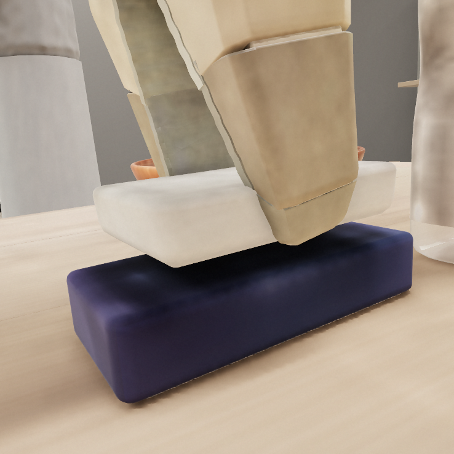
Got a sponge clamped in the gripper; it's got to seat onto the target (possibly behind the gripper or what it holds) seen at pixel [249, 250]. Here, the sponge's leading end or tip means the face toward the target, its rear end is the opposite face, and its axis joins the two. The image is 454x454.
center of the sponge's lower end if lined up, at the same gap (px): (247, 222)
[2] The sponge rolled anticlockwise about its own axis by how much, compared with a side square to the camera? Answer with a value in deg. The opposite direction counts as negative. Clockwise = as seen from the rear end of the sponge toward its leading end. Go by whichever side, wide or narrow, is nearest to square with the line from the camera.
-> 35
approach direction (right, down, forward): [0.07, 0.97, 0.21]
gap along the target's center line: 11 mm
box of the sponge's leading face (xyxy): [108, 200, 387, 272]
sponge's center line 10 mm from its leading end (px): (245, 200)
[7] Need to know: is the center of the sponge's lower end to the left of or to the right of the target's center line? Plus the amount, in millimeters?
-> 0 mm
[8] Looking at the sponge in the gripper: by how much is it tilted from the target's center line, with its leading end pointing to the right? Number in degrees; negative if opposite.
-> 0
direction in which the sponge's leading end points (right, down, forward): [0.08, 0.97, 0.21]
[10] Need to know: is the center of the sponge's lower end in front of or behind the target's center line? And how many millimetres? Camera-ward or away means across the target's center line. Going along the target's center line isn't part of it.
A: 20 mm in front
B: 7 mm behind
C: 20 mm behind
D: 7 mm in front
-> D
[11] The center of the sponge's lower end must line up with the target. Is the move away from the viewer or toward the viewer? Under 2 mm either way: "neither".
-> away
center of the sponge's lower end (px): (247, 226)
